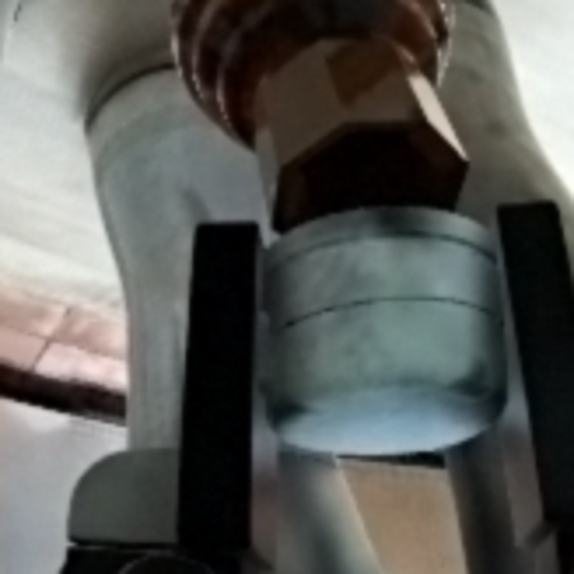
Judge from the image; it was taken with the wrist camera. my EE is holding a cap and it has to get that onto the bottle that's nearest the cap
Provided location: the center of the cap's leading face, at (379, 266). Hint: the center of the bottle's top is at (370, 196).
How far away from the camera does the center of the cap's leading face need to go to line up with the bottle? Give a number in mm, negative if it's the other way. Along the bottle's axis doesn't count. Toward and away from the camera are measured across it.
-8.1
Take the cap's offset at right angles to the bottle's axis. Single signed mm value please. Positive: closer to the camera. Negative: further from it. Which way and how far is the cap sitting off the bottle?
-8.1
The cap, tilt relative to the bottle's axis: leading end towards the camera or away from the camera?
towards
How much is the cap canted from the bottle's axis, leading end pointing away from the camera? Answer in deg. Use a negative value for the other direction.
-11.3
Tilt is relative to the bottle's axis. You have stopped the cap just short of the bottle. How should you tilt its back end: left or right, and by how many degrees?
Right, 13.1°
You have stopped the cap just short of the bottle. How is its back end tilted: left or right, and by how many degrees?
Left, 13.1°
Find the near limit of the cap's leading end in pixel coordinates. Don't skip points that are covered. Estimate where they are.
(351, 205)
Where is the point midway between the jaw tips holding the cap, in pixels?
(377, 251)
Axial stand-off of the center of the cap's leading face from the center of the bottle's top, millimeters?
3.9 mm
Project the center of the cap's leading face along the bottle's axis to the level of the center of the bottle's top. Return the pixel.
(372, 244)
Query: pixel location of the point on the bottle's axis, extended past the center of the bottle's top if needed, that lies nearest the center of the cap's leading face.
(378, 219)
